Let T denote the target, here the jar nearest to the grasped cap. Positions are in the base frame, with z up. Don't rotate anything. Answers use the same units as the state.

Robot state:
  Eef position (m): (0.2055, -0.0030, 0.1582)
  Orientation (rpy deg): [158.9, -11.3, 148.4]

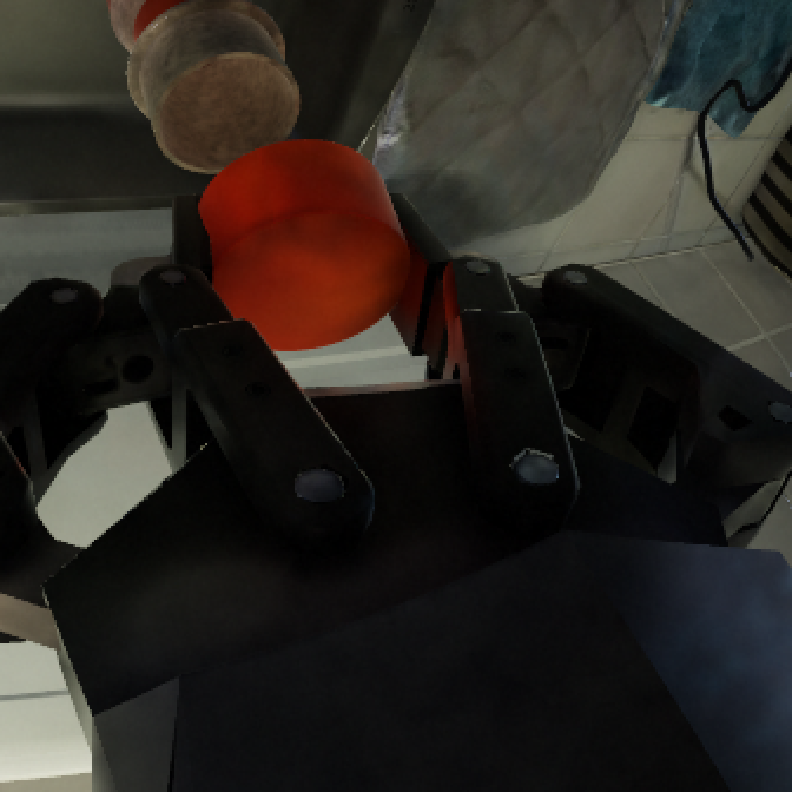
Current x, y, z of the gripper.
(0.2055, -0.0030, 0.1582)

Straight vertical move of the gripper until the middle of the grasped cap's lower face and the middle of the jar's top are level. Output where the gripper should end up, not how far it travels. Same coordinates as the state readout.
(0.2055, -0.0030, 0.1243)
